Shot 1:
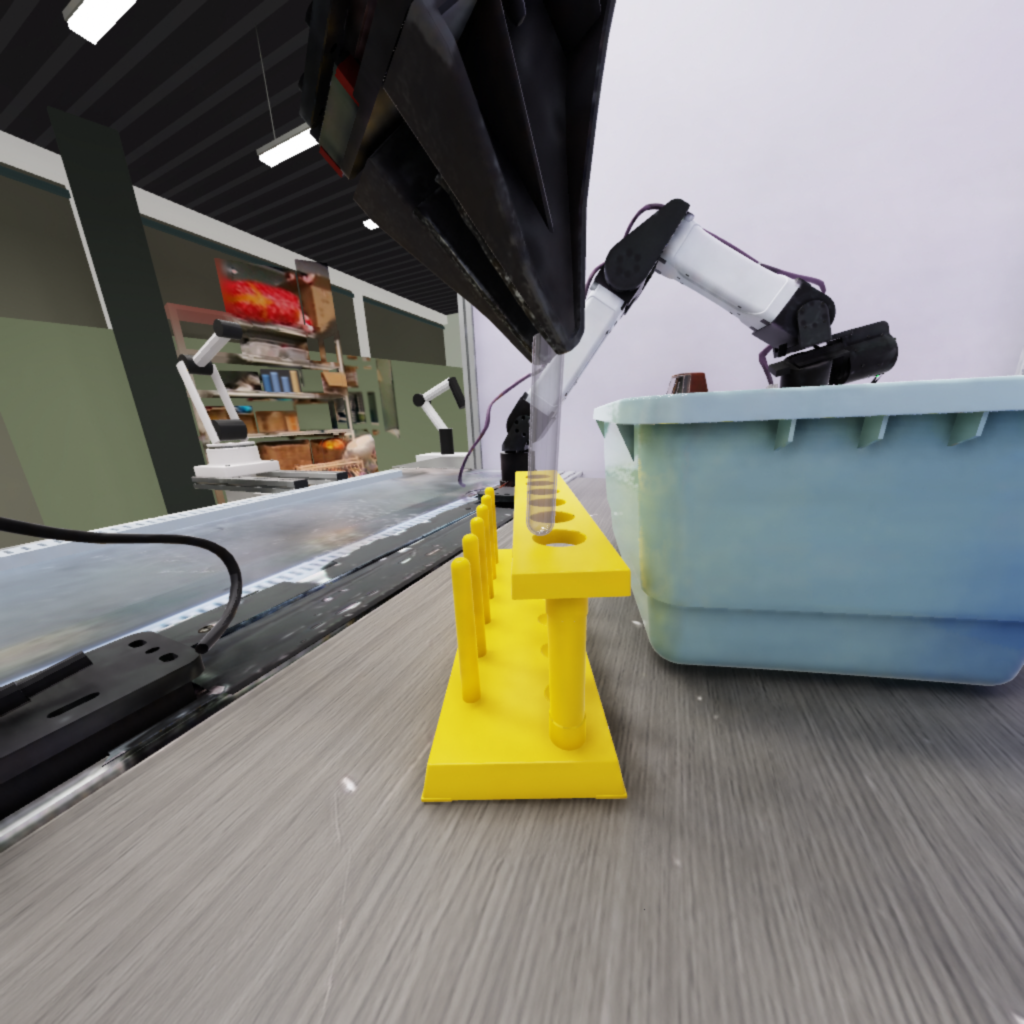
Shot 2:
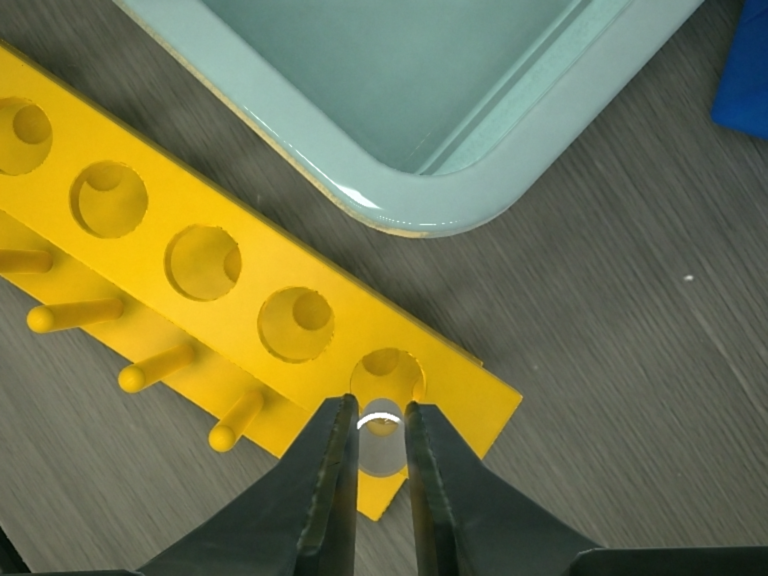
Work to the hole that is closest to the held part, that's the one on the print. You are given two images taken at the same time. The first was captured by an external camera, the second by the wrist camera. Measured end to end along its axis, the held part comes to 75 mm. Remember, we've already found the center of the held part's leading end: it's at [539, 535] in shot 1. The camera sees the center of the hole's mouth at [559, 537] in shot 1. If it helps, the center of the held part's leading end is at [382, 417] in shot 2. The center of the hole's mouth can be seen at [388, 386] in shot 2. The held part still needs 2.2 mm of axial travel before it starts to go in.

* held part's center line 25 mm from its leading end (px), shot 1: [542, 473]
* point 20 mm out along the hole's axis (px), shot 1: [558, 489]
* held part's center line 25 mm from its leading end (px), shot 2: [381, 424]
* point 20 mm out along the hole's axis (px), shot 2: [391, 397]
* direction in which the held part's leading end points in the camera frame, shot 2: [0.00, 0.10, 1.00]
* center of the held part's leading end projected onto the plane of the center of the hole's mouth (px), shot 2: [382, 415]
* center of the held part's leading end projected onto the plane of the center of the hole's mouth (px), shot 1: [539, 540]
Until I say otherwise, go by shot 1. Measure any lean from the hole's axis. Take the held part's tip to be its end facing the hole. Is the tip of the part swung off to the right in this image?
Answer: No.
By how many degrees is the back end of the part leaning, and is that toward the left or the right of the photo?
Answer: 4°, toward the right.
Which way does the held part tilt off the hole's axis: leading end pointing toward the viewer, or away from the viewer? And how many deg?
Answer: 6° toward
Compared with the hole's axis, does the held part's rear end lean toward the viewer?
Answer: no
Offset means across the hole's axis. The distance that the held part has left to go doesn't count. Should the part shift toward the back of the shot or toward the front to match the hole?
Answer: Toward the back
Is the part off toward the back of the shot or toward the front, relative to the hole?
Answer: Toward the front
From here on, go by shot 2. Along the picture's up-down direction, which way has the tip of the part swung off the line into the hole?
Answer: Downward
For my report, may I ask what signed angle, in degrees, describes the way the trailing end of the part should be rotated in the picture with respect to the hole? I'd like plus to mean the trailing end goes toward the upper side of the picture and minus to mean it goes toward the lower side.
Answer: -7°
